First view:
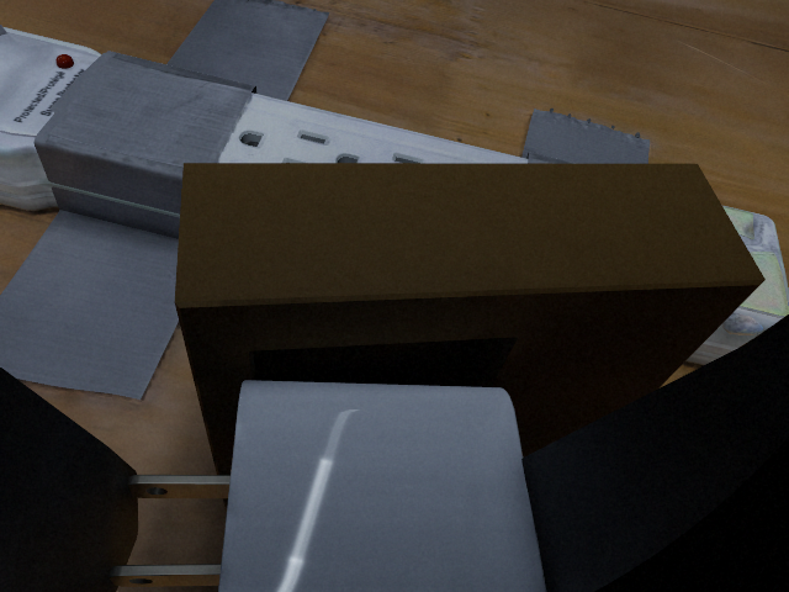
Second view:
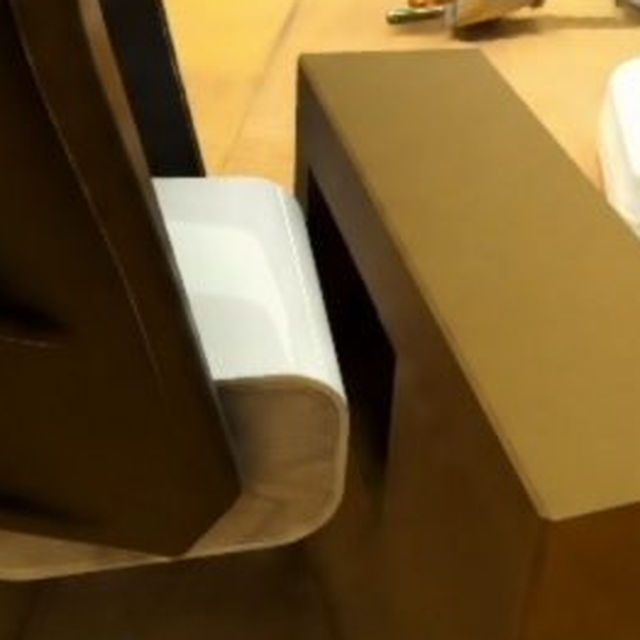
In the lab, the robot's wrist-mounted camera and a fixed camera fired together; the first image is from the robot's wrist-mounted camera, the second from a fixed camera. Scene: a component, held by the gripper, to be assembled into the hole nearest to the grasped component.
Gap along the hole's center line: 2.1 mm
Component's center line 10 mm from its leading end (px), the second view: (242, 350)
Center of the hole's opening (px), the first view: (378, 386)
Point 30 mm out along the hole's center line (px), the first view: (405, 571)
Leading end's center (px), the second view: (322, 344)

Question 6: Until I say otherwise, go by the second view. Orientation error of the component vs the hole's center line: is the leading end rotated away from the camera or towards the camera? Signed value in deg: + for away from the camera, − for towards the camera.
-4
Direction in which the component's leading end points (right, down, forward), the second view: [0.93, -0.03, 0.36]
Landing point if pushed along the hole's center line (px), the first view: (367, 393)
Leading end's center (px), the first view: (369, 404)
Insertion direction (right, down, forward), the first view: [-0.14, -0.81, 0.57]
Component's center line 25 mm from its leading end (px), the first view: (373, 556)
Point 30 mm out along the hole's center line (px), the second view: (89, 371)
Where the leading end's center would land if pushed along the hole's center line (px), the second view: (338, 342)

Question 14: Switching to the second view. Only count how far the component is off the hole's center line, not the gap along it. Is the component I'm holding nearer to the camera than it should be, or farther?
It's farther than it should be.

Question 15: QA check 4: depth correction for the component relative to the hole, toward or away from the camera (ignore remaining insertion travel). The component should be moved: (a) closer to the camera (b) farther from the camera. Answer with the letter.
a
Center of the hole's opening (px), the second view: (342, 335)

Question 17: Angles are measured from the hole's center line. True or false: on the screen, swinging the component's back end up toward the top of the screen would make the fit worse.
True
